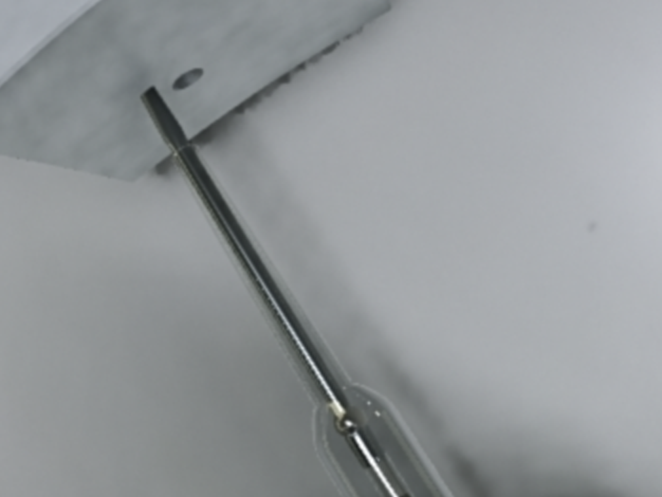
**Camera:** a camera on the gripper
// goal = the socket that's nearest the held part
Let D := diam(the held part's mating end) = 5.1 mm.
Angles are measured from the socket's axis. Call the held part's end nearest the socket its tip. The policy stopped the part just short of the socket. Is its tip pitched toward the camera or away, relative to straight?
Its tip is pitched away from the camera.
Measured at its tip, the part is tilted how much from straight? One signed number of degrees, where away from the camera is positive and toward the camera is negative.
+2°
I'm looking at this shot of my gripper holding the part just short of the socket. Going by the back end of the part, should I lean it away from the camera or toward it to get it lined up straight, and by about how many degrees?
Away from the camera, 2°
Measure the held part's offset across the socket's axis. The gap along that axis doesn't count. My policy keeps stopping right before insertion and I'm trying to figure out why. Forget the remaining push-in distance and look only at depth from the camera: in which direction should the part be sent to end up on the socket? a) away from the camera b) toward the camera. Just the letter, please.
a
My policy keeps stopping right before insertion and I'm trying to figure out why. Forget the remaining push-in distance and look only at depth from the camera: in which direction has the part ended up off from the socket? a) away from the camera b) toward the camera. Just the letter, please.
b
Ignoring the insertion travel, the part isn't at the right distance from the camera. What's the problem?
It's too close to the camera.
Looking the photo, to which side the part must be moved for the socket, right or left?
Right
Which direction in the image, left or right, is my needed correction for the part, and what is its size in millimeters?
Right, 6.6 mm
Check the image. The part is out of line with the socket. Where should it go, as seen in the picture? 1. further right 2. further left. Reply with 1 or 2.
1
